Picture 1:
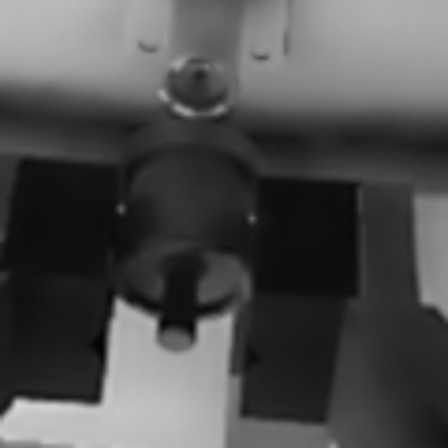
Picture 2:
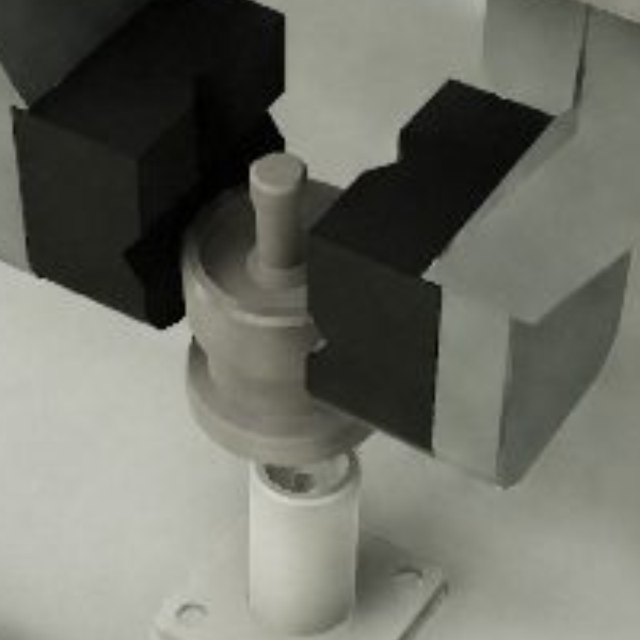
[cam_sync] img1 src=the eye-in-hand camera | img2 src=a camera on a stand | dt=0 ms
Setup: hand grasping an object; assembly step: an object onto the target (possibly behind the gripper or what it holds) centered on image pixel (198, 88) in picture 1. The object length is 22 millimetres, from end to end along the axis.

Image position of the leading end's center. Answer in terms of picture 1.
(191,166)
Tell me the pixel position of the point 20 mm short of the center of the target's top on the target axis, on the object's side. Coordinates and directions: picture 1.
(184,219)
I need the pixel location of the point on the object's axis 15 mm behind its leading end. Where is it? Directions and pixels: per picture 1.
(181,284)
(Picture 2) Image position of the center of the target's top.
(305,462)
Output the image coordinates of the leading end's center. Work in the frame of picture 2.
(291,388)
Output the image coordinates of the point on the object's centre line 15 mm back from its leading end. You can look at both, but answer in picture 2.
(282,244)
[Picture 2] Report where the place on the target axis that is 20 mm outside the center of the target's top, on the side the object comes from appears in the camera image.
(311,259)
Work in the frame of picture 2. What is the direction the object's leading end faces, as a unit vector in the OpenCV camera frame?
[0.00, 0.63, 0.78]
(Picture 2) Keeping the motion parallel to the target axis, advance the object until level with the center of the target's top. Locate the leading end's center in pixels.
(289,481)
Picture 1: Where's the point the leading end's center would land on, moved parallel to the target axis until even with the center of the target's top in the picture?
(198,105)
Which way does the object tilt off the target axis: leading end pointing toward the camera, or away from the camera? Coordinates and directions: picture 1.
Toward
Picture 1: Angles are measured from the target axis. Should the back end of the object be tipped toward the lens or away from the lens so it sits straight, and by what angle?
Toward the lens, 7.1°
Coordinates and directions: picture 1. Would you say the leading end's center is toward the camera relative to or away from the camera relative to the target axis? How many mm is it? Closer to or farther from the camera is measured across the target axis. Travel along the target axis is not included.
Away, 2.3 mm
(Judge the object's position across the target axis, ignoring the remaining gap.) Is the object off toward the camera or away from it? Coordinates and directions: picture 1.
away
